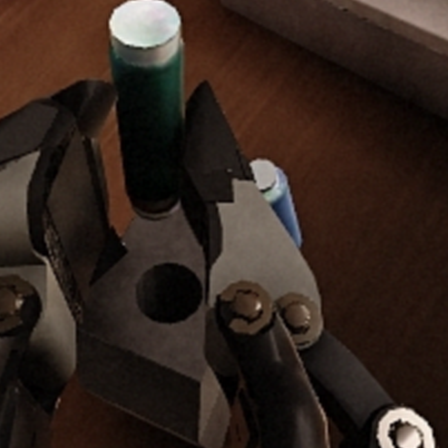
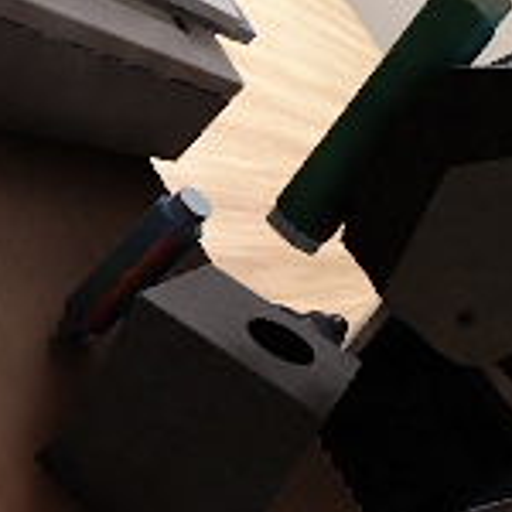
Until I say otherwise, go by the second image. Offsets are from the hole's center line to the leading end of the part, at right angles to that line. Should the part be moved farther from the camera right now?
Yes

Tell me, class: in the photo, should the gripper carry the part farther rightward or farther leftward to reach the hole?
It should carry it farther rightward.

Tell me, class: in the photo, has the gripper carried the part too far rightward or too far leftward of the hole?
It has carried it too far leftward.

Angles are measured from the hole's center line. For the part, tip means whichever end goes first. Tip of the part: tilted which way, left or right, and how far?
8° to the left

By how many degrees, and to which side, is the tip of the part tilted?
8° to the left

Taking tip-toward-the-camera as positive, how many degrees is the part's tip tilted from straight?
3 degrees

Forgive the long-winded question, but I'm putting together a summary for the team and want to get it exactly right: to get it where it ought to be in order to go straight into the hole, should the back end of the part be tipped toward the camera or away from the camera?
Toward

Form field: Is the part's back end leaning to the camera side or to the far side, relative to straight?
The back end leans 3° to the far side.
